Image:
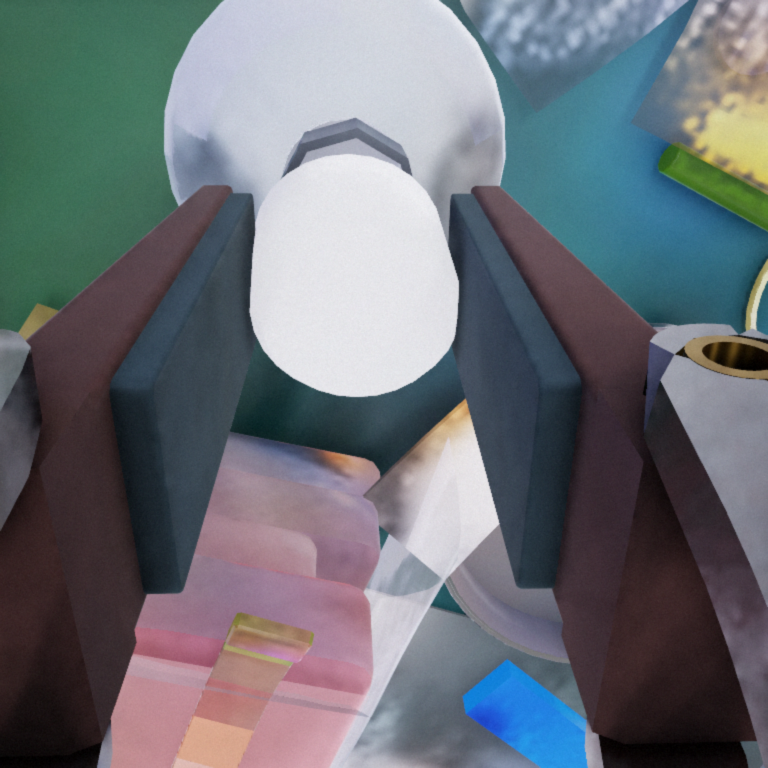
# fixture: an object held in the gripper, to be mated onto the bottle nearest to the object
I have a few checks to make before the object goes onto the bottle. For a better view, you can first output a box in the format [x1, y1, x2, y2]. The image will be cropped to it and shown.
[190, 40, 490, 340]
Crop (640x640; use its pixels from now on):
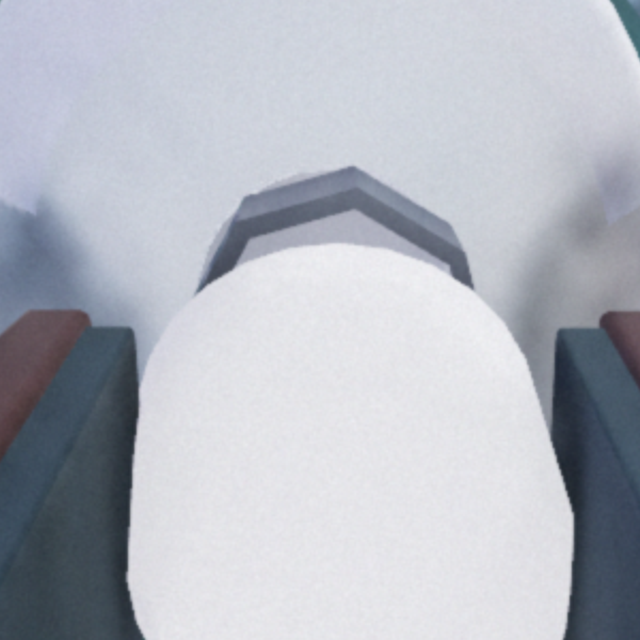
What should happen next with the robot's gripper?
Swing the object's back end 13° up in the image, pivoting on its leading end. Move the object 3.7 mm up in the image. Then slide it straight on.
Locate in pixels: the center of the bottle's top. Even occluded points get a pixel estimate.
[336, 353]
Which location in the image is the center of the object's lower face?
[339, 440]
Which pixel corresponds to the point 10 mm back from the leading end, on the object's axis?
[340, 513]
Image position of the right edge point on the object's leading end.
[541, 438]
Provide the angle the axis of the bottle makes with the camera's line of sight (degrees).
12°
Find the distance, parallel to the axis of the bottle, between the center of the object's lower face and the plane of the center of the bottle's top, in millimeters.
Can't tell exactly from nearly end-on: roughly 8 to 22 mm. A side view would help.
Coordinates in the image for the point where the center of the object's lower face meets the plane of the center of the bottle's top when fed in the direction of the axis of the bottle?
[337, 402]
